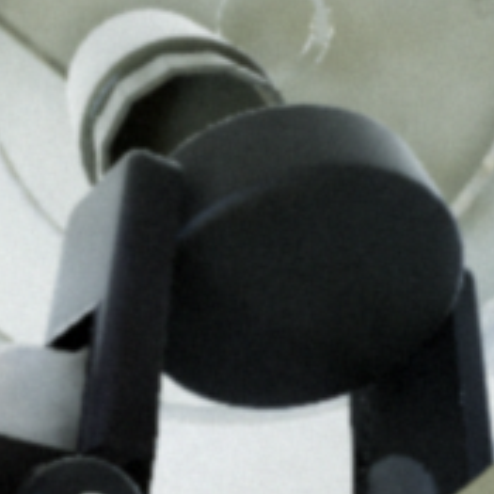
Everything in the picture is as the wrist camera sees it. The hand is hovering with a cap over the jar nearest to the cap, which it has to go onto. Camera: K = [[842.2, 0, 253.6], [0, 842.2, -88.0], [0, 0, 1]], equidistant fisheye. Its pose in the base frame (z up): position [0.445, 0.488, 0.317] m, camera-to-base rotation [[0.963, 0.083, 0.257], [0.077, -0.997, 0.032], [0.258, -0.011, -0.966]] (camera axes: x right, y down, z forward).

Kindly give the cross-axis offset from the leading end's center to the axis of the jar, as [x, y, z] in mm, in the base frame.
[-3.8, -0.2, 0.0]
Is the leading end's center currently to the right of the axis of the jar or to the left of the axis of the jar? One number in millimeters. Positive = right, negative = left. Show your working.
Leading end at (278, 227), jar at (204, 165)
Gap along the axis ≈ 33.0 mm
Pushed straight on, it lands at (225, 164)
Its miss has a component of 21.4 px right
Scale that way ≈ 5.55 px/mm
Offset = 21.4 / 5.55 = 3.9 mm
=> 3.9
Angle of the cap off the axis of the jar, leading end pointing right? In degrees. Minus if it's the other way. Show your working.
Leading end at (278, 227)
10 mm back along its center line: (295, 273)
If it were straight, that would be at (300, 253)
The difference has a component of 3.4 px left
At about 7.37 px/mm, that's 3.4 / 7.37 = 0.5 mm
Its rear end leans asin(0.5 / 10) = 3° that way, so its leading end points right
=> 3
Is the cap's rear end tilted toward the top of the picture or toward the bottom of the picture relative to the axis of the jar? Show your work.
Leading end at (278, 227)
10 mm back along its center line: (295, 273)
If it were straight, that would be at (300, 253)
The difference has a component of 21.6 px toward the bottom of the picture
At about 6.87 px/mm, that's 21.6 / 6.87 = 3.1 mm
Its rear end leans asin(3.1 / 10) = 18° that way, so its leading end points toward the top of the picture
=> down
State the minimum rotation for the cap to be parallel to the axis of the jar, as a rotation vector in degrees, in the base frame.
[-19, 1, 0]
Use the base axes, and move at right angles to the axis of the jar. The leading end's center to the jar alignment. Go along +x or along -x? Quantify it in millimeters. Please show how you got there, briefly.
Move right ≈ -3.8 mm, along [1.00, 0.08, 0.00]
Move toward the bottom of the picture ≈ -0.1 mm, along [0.08, -1.00, 0.00]
x: -3.8 × 1.0 + -0.1 × 0.08 = -3.8 mm
=> -x, 3.8 mm
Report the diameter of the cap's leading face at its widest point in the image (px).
302 px
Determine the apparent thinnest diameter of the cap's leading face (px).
224 px
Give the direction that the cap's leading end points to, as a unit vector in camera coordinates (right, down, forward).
[-0.20, -0.30, 0.93]
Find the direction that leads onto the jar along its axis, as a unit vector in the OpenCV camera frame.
[-0.26, 0.01, 0.97]
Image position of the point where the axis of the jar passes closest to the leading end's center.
(252, 229)
